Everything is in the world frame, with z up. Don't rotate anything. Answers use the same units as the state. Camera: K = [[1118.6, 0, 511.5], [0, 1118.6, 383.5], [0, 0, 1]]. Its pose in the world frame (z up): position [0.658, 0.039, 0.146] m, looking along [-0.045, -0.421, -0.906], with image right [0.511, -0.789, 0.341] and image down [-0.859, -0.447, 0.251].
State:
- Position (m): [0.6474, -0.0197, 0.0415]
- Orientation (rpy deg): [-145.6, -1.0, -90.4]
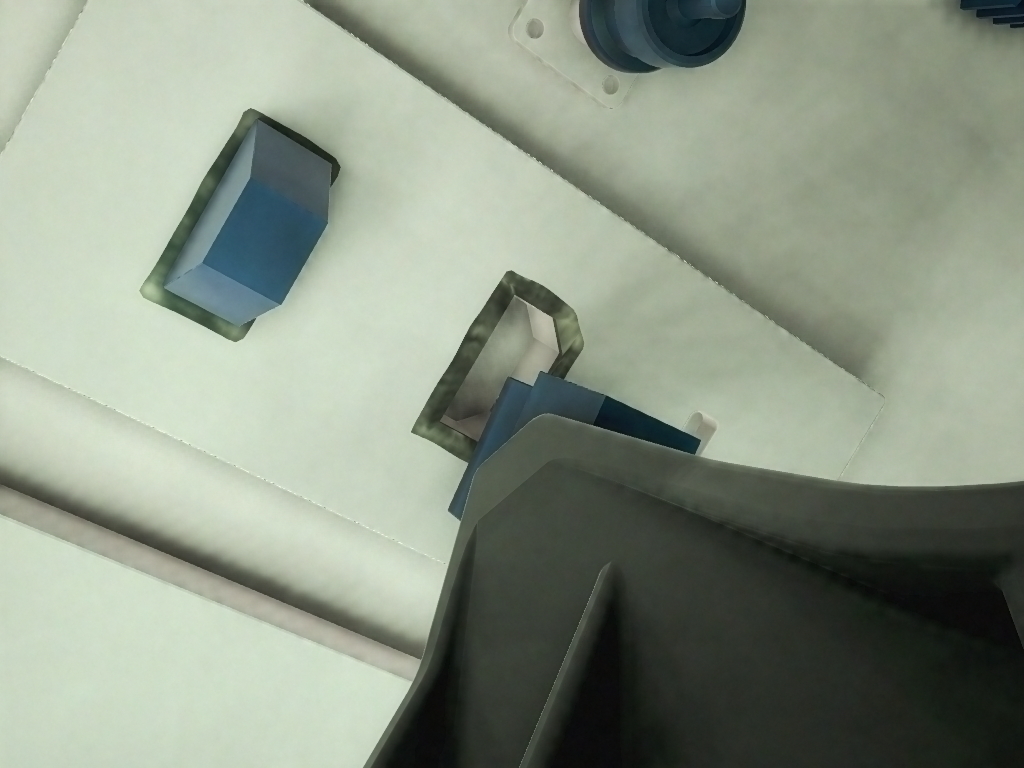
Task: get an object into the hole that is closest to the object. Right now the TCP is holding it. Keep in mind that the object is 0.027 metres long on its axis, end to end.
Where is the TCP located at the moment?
[0.6474, -0.0197, 0.0415]
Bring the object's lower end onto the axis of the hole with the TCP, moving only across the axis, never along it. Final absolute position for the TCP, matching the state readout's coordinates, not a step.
[0.6553, -0.0182, 0.0415]
